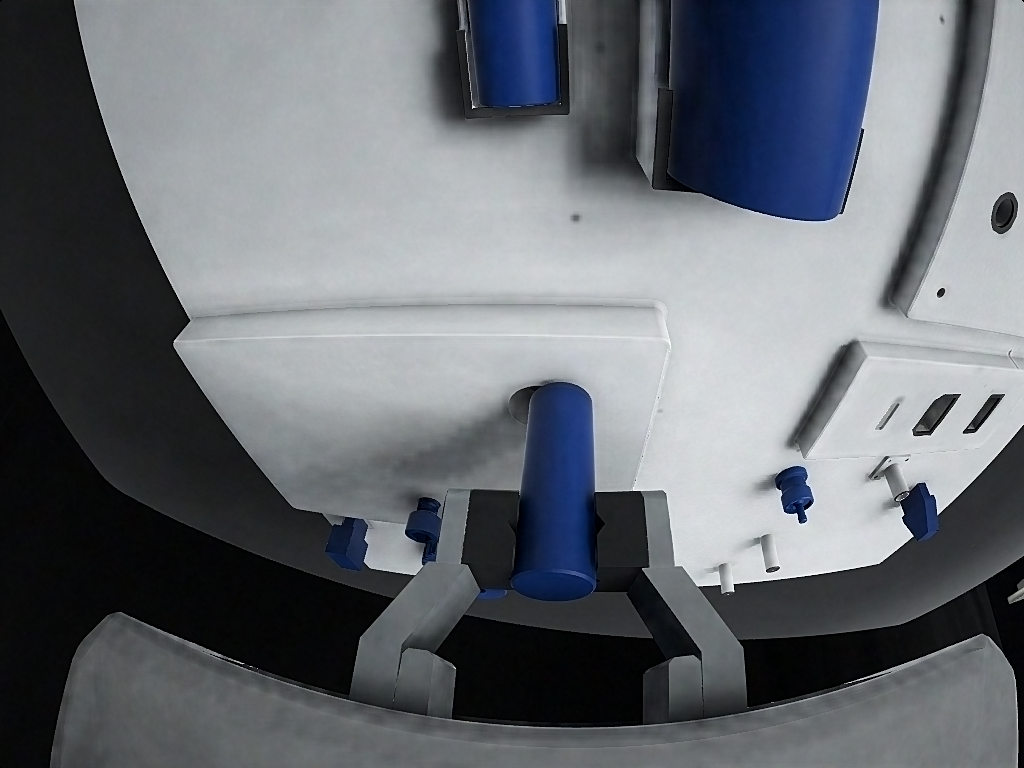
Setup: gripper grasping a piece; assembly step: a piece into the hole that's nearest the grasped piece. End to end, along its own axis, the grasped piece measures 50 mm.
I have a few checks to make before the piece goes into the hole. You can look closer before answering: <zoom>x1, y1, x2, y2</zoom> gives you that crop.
<zoom>350, 190, 730, 570</zoom>
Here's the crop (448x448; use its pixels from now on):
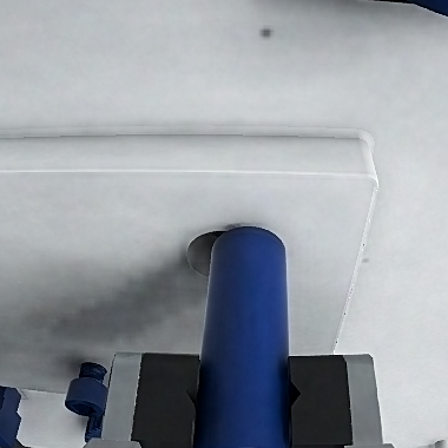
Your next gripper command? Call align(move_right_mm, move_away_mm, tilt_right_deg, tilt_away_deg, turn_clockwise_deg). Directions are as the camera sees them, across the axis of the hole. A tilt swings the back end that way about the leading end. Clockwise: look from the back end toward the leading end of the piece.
align(-5.6, 4.0, 0, 4, 0)
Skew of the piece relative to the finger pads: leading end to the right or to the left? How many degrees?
Right, 1°
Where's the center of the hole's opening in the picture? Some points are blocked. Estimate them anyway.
(223, 257)
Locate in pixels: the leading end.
(248, 252)
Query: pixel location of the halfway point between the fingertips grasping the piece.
(243, 362)
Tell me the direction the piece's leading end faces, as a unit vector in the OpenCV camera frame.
[0.10, -0.67, 0.74]
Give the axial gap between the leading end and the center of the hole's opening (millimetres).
1.8 mm
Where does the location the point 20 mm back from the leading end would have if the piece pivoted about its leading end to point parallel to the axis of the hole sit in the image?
(246, 328)
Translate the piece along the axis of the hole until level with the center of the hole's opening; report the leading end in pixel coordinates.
(248, 246)
